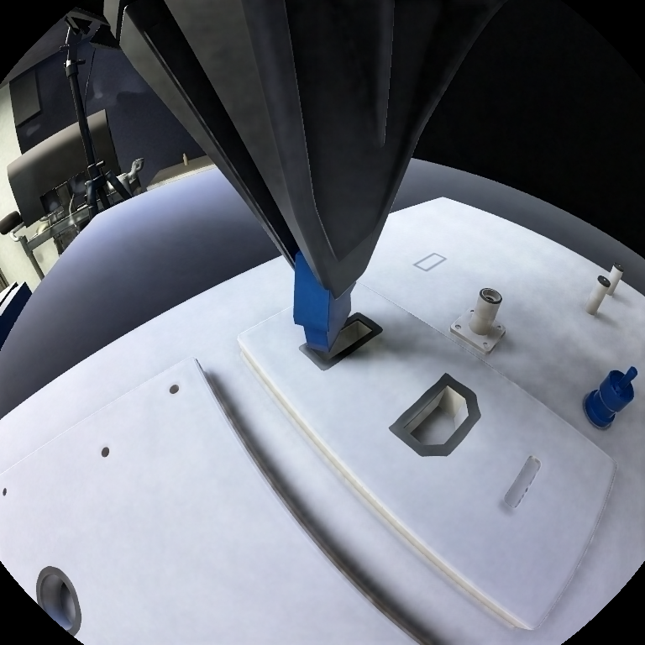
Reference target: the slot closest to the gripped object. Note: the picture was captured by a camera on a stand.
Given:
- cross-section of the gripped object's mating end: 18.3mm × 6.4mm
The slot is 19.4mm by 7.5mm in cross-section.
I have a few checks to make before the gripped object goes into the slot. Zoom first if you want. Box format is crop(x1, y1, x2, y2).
crop(240, 240, 400, 400)
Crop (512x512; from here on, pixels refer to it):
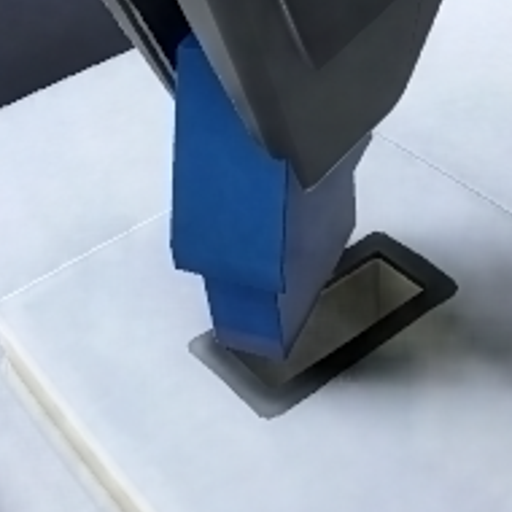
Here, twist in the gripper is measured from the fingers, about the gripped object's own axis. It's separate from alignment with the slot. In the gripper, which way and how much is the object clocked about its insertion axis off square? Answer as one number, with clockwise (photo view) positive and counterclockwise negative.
-27°
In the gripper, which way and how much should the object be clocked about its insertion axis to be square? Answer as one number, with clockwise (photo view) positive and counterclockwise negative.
27°
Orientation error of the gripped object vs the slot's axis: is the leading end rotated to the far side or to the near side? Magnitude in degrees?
0°
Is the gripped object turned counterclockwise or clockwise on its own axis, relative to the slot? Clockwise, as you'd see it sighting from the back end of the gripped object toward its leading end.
counterclockwise
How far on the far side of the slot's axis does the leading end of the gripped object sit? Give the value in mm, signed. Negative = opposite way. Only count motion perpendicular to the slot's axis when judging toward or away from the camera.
+0.1
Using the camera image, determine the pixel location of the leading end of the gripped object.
(290, 280)
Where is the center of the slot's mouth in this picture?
(328, 315)
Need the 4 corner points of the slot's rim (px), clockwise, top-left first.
(221, 344), (377, 249), (429, 287), (271, 391)
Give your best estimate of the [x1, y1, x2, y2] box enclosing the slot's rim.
[221, 249, 429, 391]
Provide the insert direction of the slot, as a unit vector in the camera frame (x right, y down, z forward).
[0.08, 0.74, 0.67]
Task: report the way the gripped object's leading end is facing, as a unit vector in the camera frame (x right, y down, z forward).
[0.10, 0.73, 0.67]
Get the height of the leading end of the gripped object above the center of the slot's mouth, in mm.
4.7 mm
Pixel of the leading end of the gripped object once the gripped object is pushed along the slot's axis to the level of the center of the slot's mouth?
(293, 316)
